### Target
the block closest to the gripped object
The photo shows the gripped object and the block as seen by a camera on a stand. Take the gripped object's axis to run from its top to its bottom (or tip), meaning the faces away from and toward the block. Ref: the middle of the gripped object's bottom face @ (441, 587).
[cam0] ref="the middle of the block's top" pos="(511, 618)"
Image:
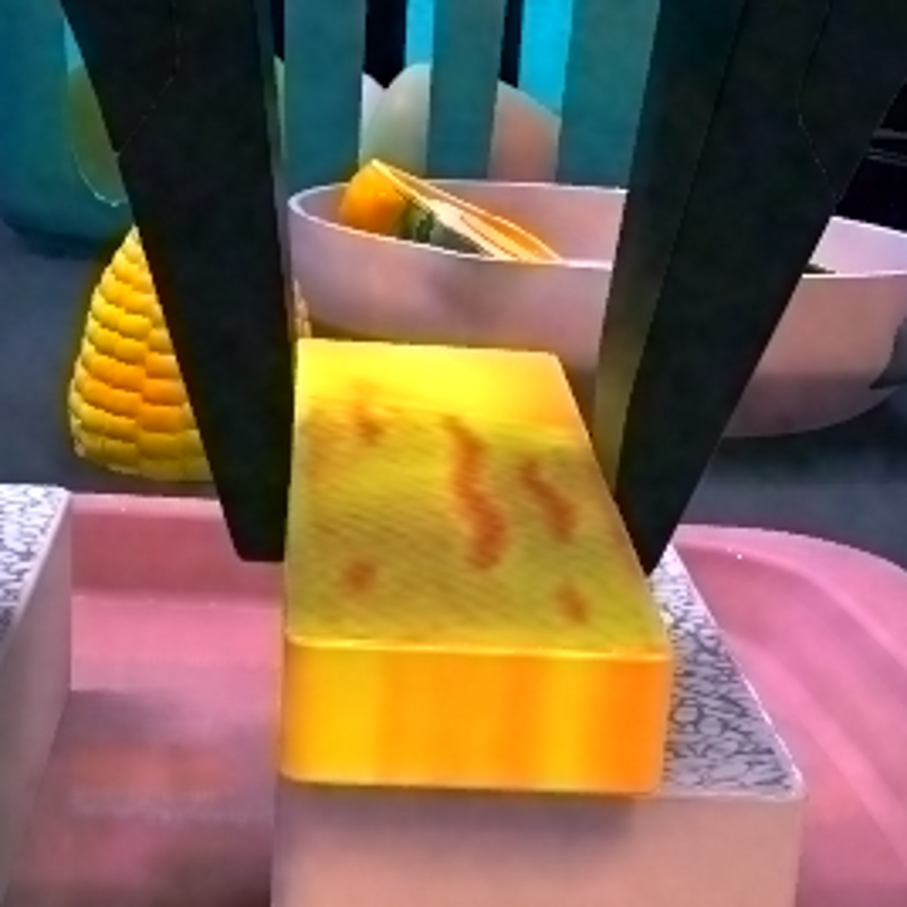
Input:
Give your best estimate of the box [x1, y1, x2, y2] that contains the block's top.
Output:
[272, 498, 821, 792]
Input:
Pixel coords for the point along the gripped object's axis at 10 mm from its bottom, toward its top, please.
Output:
(450, 471)
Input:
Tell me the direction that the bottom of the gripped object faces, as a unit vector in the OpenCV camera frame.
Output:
[-0.08, 0.93, 0.36]
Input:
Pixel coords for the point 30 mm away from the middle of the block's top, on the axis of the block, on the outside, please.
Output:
(538, 260)
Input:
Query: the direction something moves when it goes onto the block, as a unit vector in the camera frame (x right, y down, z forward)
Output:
[-0.06, 0.95, 0.31]
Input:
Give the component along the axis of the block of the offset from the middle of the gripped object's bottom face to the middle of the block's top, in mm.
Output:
3 mm
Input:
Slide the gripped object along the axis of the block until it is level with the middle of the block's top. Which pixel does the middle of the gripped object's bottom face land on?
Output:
(438, 624)
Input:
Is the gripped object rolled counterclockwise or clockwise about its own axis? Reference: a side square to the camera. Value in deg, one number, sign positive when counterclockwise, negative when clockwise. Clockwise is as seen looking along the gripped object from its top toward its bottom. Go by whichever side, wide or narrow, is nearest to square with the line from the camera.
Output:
5
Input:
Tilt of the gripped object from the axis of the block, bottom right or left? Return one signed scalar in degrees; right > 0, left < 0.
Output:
-1
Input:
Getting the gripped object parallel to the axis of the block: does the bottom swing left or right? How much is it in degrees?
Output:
Right, 1 degree
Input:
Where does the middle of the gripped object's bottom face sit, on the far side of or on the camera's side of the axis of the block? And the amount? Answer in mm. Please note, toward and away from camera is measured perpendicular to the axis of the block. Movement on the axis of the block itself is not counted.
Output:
Camera's side, 3 mm
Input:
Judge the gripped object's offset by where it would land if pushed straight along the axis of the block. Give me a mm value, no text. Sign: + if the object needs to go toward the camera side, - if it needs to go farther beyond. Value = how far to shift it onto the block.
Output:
-3
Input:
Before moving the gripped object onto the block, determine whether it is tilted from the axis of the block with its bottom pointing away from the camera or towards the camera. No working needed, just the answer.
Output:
Away
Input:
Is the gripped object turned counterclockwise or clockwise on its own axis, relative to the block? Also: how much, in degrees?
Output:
Counterclockwise, 1 degree
